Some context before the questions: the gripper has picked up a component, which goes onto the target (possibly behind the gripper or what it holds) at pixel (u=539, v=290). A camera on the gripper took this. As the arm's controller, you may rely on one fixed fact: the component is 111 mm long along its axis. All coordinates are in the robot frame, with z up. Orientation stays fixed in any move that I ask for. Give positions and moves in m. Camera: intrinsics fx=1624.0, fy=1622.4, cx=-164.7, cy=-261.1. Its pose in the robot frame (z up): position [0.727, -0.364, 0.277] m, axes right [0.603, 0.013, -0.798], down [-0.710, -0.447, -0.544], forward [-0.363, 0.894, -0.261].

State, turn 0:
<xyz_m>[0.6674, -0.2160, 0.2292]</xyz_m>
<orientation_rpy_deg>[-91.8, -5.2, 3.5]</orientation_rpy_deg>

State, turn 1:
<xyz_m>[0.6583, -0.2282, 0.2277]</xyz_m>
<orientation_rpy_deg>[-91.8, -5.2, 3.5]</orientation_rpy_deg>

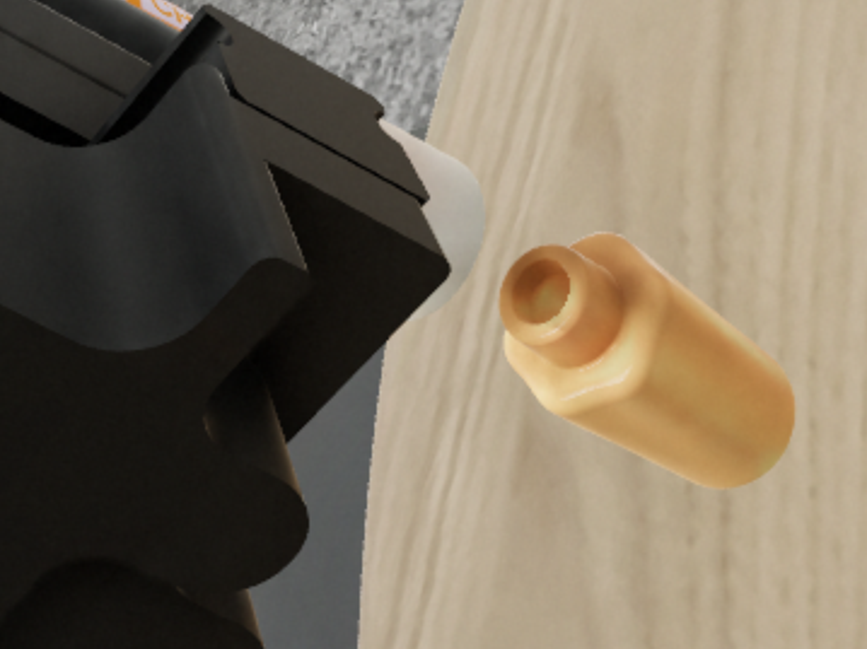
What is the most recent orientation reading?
[-91.8, -5.2, 3.5]
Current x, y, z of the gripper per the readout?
[0.6583, -0.2282, 0.2277]
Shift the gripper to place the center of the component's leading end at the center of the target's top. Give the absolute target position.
[0.6623, -0.2318, 0.2165]
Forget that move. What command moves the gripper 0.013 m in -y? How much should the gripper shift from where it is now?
[0.0000, -0.0130, 0.0000]
